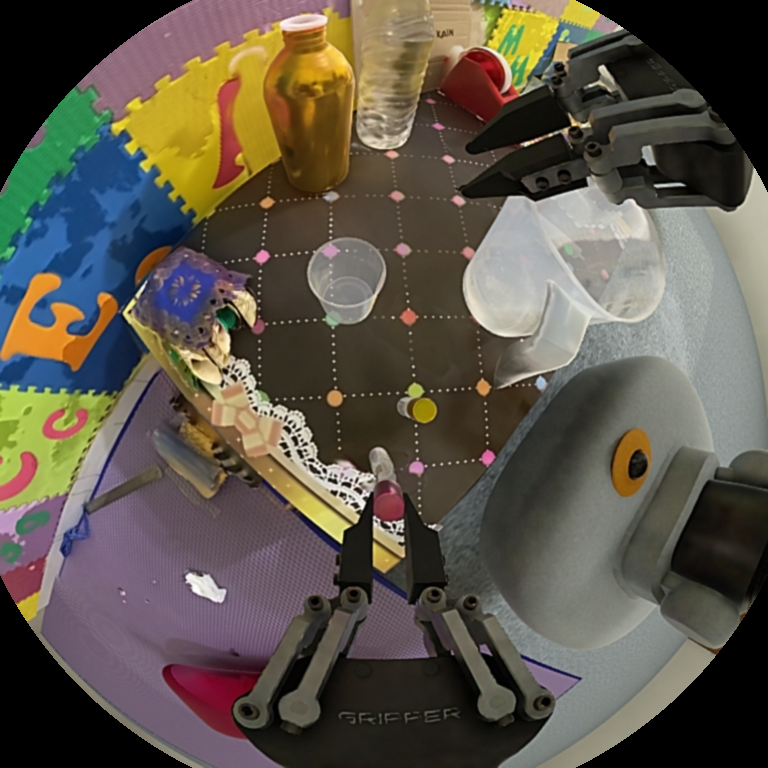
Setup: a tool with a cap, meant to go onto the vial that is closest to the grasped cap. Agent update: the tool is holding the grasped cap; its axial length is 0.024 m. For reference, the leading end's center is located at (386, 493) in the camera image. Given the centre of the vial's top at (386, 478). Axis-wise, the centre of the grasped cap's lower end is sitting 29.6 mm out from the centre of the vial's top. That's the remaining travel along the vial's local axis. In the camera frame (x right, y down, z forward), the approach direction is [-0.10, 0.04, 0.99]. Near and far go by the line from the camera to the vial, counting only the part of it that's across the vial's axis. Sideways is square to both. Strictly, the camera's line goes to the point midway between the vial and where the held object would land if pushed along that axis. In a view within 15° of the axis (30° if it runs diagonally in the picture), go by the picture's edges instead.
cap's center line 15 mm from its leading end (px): (388, 502)
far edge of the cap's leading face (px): (391, 505)
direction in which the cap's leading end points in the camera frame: [-0.03, 0.03, 1.00]
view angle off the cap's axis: 19.4°
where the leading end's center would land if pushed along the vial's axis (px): (381, 479)
